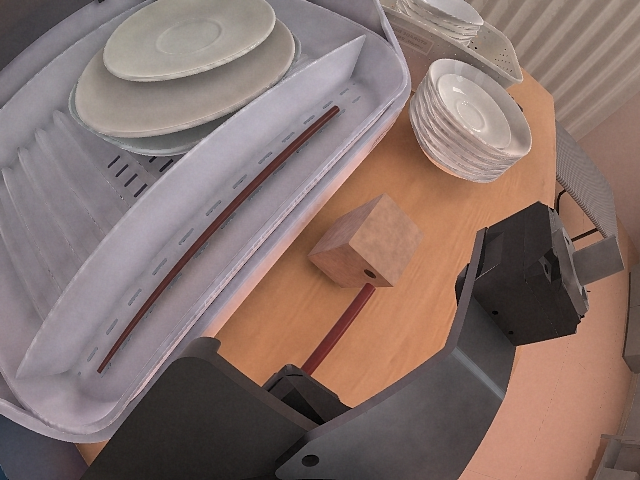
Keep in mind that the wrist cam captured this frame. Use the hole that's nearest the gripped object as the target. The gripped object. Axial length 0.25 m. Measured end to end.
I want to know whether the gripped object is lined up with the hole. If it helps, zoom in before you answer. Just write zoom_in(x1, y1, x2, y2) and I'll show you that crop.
zoom_in(330, 250, 430, 350)
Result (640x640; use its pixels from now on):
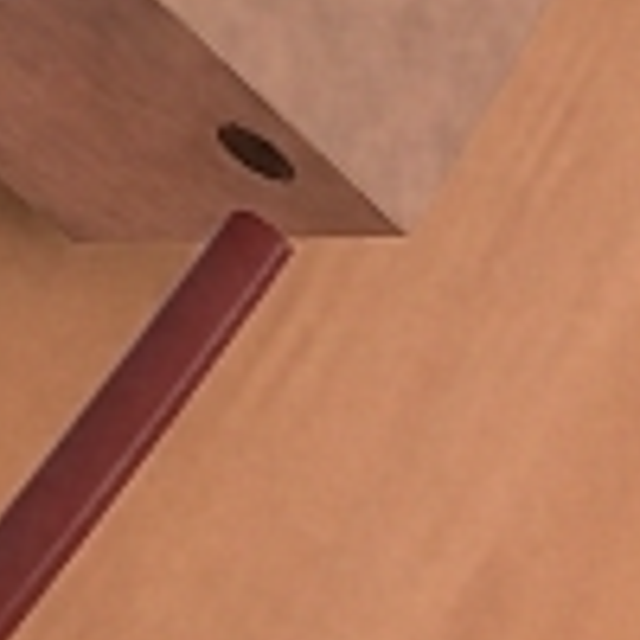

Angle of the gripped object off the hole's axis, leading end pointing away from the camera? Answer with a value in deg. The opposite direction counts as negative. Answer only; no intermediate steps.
-1

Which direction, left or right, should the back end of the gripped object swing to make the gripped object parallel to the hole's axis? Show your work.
Leading end at (261, 233)
30 mm back along its center line: (45, 524)
If it were straight, that would be at (56, 531)
The difference has a component of 12.7 px left
At about 12.69 px/mm, that's 12.7 / 12.69 = 1.0 mm
Its back end leans asin(1.0 / 30) = 2° that way, so its leading end points right
=> Right

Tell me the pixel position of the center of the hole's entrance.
(256, 153)

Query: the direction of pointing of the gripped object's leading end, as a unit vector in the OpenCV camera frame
[0.61, -0.72, 0.34]

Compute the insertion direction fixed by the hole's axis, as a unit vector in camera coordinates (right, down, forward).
[0.58, -0.73, 0.36]

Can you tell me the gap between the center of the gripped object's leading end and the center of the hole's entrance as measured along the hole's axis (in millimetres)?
6.4

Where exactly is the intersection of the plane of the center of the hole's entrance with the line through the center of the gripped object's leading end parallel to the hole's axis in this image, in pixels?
(300, 173)

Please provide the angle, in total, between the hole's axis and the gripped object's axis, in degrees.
2
